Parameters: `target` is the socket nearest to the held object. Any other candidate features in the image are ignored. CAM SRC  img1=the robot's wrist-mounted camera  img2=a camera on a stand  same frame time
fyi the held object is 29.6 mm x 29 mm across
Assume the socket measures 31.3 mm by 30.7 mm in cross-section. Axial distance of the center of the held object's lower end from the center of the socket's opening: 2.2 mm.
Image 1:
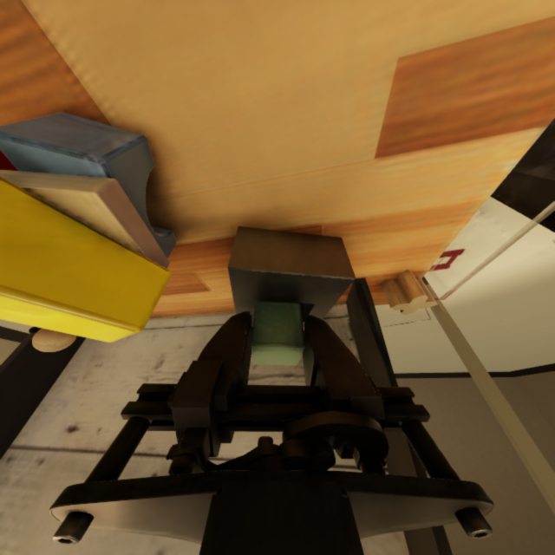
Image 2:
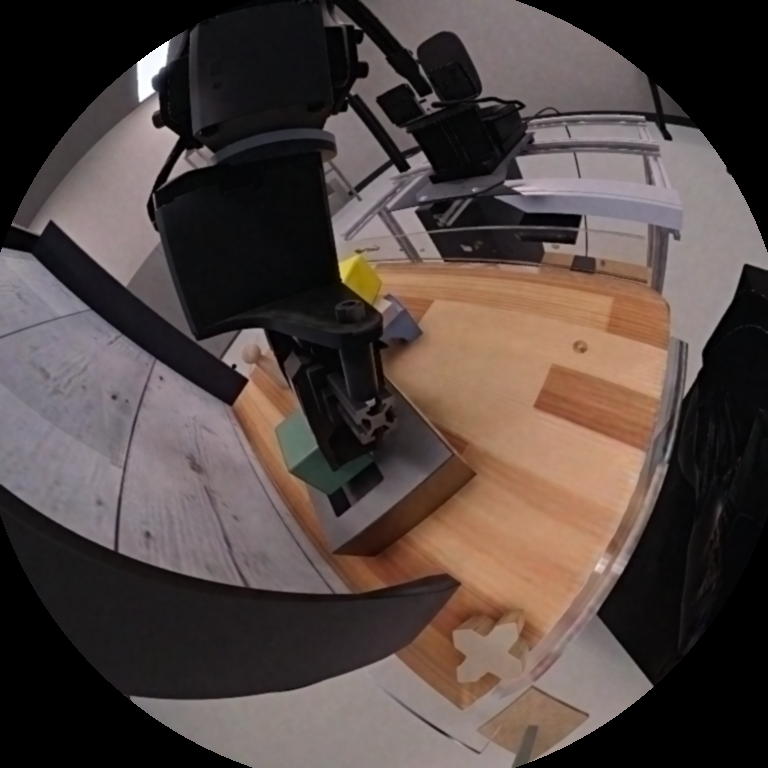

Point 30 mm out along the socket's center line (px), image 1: [289, 356]
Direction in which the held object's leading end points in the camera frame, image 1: [0.00, -0.69, 0.72]
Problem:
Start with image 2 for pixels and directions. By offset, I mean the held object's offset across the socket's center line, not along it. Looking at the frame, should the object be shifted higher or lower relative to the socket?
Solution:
Lower
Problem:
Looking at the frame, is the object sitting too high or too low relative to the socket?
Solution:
Too high
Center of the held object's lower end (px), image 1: [276, 313]
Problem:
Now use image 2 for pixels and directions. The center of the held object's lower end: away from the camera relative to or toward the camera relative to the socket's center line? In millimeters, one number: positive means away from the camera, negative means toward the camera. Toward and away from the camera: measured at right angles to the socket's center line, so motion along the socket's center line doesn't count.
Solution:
+7
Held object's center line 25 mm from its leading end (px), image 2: [310, 433]
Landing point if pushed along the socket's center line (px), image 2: [343, 459]
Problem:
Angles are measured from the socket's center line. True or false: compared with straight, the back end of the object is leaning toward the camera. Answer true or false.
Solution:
true
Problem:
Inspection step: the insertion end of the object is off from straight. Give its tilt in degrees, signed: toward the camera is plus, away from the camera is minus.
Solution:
-4°
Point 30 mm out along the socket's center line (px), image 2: [301, 454]
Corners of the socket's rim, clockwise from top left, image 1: [268, 300], [315, 304], [303, 322], [265, 319]
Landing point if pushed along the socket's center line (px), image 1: [276, 310]
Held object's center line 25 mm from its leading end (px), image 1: [276, 348]
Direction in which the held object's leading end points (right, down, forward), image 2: [0.43, 0.60, 0.68]
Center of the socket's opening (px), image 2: [347, 474]
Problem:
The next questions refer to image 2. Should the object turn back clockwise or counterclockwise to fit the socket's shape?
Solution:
clockwise
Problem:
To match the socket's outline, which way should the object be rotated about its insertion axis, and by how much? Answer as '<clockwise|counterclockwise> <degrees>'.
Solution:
clockwise 3
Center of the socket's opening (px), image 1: [288, 312]
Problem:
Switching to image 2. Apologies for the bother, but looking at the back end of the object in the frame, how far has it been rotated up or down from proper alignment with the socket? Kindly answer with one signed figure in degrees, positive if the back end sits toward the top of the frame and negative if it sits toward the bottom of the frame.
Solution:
+8°
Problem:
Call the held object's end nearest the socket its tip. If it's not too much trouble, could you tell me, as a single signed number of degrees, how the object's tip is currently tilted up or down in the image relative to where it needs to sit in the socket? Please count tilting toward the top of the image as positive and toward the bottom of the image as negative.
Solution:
-8°
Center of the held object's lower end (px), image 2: [340, 458]
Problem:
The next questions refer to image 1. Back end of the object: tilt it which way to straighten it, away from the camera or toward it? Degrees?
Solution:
Away from the camera, 9°
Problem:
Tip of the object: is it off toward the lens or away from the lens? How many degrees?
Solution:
Away from the lens, 9°
